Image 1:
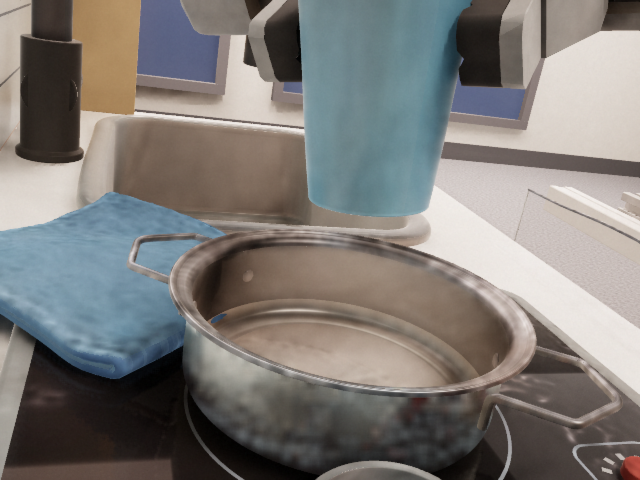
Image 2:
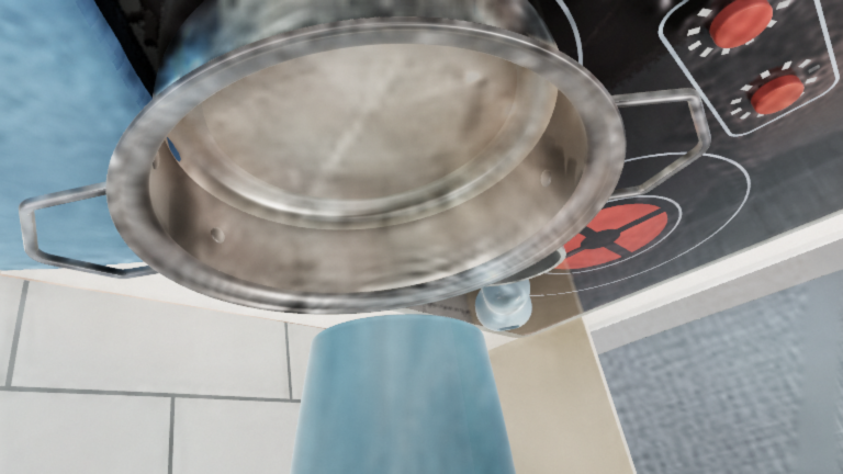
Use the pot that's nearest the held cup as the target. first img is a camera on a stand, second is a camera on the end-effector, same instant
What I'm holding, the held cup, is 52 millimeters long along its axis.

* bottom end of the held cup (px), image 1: (368, 201)
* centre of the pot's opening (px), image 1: (349, 290)
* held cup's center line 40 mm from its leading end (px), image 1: (381, 42)
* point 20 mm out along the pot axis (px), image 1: (361, 223)
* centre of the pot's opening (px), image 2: (375, 219)
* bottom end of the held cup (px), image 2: (398, 343)
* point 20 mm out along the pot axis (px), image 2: (388, 309)
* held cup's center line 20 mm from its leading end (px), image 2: (402, 460)
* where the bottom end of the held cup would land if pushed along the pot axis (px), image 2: (380, 220)
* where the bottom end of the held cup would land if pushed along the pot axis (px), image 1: (351, 292)

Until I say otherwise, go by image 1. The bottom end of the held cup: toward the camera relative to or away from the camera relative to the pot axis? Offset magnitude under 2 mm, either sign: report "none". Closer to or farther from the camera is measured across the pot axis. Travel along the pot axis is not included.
none

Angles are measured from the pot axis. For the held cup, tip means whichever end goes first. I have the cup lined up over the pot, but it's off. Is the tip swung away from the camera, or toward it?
Toward the camera.

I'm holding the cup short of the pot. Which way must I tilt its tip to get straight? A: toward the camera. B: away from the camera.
B

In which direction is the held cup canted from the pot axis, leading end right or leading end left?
right

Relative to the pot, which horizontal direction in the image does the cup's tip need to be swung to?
Left

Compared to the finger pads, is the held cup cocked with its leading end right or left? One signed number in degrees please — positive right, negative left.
-3

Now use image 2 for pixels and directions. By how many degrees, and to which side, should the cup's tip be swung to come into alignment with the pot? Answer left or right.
6 degrees, left

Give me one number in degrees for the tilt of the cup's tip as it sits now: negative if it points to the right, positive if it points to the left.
-6°
